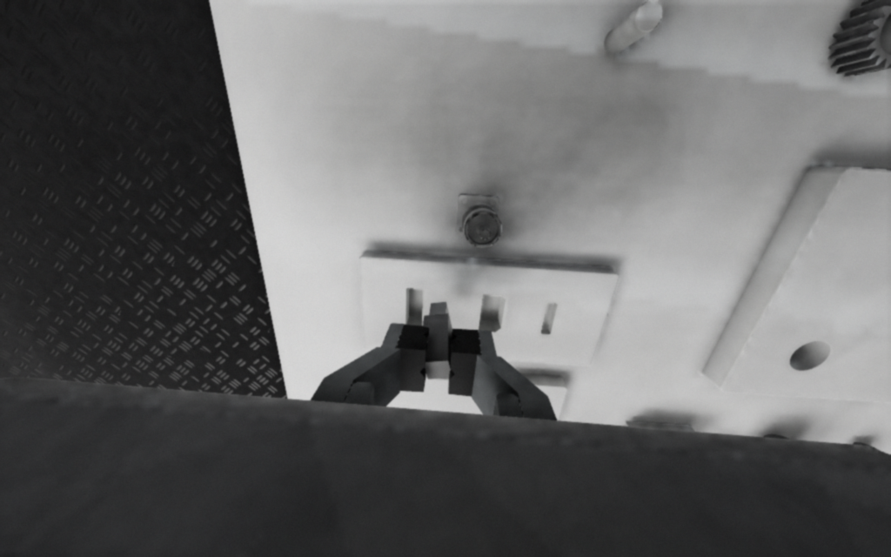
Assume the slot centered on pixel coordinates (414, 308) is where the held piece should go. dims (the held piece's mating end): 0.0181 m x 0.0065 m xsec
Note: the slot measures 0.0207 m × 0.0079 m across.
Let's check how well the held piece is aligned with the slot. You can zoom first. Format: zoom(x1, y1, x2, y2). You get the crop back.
zoom(380, 230, 530, 380)
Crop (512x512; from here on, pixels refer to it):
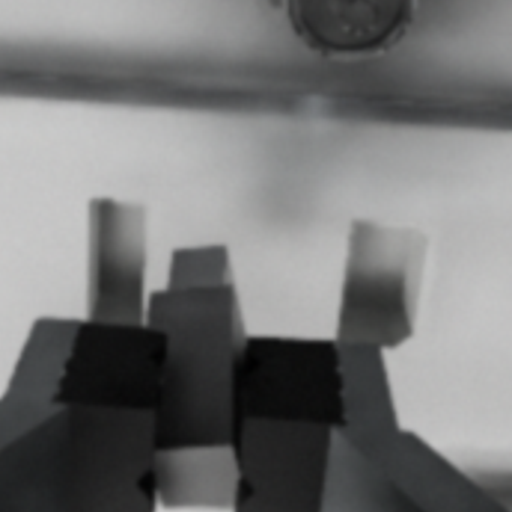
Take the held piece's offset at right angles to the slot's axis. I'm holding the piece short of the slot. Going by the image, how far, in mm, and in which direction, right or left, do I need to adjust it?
13.2 mm, left
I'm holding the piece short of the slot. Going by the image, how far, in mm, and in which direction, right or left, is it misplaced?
13.2 mm, right
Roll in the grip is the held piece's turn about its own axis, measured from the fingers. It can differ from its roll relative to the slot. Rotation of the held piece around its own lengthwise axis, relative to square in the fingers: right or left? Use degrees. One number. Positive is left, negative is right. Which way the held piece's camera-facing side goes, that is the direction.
13
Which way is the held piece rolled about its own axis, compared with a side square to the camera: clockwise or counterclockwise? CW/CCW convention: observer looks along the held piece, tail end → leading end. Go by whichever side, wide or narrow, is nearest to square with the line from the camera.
Counterclockwise
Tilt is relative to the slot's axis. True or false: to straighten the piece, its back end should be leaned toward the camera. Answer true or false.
true
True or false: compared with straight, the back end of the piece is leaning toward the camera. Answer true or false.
false
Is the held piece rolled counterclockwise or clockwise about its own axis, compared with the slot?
Counterclockwise
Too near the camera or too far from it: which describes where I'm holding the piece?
Too near the camera.
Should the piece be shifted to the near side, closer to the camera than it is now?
No
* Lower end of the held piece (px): [212, 302]
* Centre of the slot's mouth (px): [116, 267]
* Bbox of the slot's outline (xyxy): [87, 198, 147, 332]
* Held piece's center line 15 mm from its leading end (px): [204, 396]
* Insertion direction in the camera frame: [0.02, -0.38, 0.92]
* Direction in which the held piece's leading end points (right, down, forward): [0.05, -0.59, 0.81]
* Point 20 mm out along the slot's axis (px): [95, 346]
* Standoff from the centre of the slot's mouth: 14.9 mm
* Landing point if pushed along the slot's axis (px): [216, 247]
